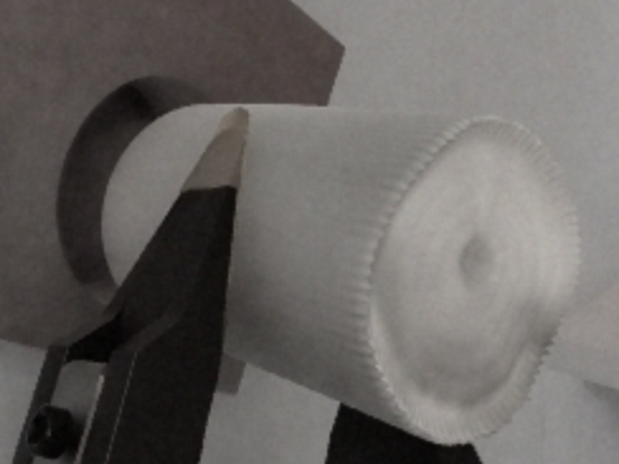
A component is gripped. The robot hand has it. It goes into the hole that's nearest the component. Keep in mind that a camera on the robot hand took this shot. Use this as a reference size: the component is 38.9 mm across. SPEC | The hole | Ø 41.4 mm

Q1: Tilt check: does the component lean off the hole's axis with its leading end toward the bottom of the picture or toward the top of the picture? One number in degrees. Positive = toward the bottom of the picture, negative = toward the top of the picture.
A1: 0

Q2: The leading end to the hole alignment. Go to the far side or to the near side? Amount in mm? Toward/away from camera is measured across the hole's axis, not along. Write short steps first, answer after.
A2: Leading end at (195, 213), hole at (155, 192)
Gap along the axis ≈ 5.0 mm
Pushed straight in, it lands at (176, 208)
Its miss has a component of 24.0 px to the far side
Scale that way ≈ 4.13 px/mm
Offset = 24.0 / 4.13 = 5.8 mm
So: near side, 5.8 mm

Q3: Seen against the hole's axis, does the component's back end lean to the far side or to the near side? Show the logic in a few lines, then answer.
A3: If it were straight, the component would be seen about 45° from end-on
It's seen about 32° from end-on
Its back end leans 45 - 32 = 13° to the near side, so its leading end points to the far side
So: near side

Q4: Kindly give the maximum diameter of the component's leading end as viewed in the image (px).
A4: 216 px

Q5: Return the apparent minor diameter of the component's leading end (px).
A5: 178 px

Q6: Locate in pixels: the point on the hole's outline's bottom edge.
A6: (128, 310)

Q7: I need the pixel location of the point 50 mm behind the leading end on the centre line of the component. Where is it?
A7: (403, 259)

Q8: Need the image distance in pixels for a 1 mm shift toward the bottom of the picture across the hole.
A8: 5.7

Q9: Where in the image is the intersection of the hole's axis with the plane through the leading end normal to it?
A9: (174, 196)
